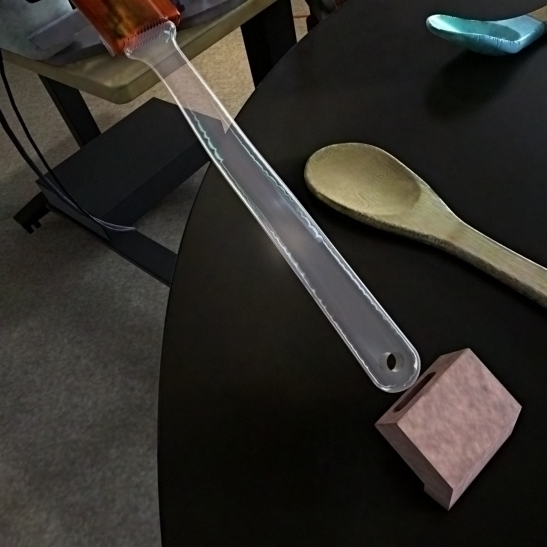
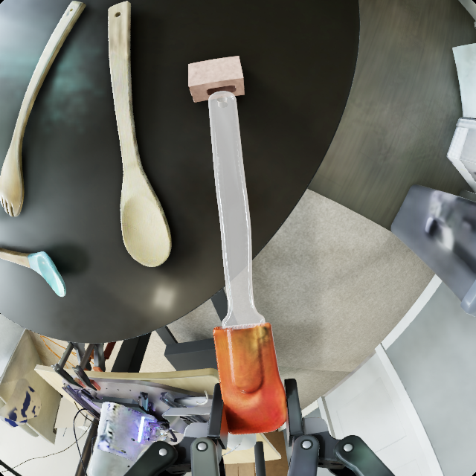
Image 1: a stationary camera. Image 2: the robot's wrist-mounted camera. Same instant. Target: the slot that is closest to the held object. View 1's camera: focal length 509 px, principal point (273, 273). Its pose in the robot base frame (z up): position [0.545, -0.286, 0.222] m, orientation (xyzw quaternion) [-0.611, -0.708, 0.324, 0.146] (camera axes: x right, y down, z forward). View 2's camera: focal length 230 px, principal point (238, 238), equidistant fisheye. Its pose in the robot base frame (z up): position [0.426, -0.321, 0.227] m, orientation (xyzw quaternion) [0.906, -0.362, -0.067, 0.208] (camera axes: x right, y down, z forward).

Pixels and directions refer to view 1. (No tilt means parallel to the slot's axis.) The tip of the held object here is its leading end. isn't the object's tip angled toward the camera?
no

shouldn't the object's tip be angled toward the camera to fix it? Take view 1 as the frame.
yes

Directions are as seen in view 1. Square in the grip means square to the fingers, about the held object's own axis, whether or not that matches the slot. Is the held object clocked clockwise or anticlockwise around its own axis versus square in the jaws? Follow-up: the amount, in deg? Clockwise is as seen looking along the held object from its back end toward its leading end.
5° clockwise

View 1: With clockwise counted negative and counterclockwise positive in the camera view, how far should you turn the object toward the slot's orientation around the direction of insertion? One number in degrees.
+3°

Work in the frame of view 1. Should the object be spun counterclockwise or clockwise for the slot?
Counterclockwise

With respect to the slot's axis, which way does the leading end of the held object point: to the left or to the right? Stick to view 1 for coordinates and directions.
left

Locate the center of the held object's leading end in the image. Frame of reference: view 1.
(409, 385)

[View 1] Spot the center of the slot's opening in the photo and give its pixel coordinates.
(414, 391)

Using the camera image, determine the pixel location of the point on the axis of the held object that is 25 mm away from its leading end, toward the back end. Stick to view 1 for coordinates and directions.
(371, 336)

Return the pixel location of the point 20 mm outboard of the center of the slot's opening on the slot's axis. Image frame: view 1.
(380, 352)

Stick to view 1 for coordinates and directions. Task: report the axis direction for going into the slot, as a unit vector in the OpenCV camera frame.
[0.65, 0.75, -0.10]

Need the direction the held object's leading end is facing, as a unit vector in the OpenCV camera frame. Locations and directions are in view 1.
[0.61, 0.79, 0.04]

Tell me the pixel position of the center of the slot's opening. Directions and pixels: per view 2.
(221, 90)

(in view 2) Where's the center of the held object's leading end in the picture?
(221, 92)

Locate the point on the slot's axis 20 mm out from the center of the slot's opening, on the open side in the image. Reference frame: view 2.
(223, 108)

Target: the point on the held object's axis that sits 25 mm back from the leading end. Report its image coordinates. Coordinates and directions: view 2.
(223, 112)

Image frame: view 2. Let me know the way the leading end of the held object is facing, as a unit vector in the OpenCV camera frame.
[-0.11, -0.96, 0.26]

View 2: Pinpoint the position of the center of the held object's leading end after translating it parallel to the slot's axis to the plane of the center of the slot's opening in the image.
(221, 90)

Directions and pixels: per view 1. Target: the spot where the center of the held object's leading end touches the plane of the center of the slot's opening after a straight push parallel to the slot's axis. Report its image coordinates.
(414, 391)
